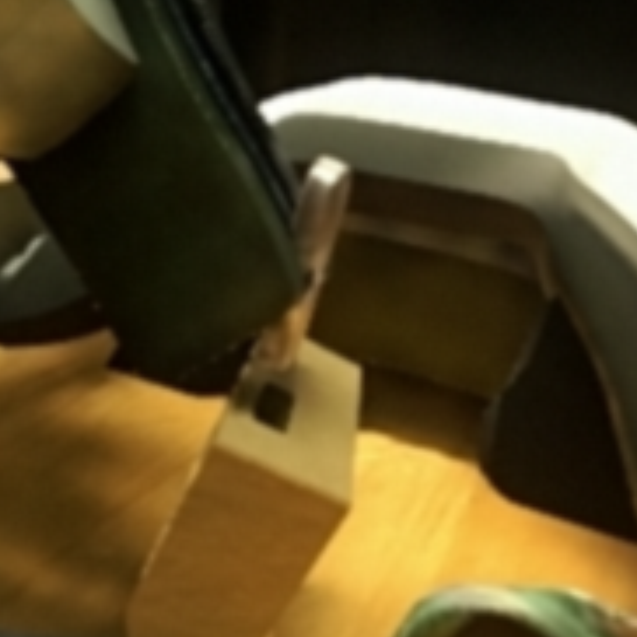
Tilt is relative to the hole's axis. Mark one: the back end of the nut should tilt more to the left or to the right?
right
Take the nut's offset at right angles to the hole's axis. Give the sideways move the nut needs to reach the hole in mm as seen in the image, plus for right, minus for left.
+2.4 mm
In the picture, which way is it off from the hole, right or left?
left
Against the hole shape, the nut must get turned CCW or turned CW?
CCW
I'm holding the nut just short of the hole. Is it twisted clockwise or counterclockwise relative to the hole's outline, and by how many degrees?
Clockwise, 10 degrees.
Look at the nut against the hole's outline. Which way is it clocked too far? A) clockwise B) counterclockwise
A
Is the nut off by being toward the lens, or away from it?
Away from the lens, 3.2 mm.
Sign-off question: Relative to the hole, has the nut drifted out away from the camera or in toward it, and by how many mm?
Out away from the camera, 3.2 mm
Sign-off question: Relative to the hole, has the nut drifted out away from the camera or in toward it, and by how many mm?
Out away from the camera, 3.2 mm
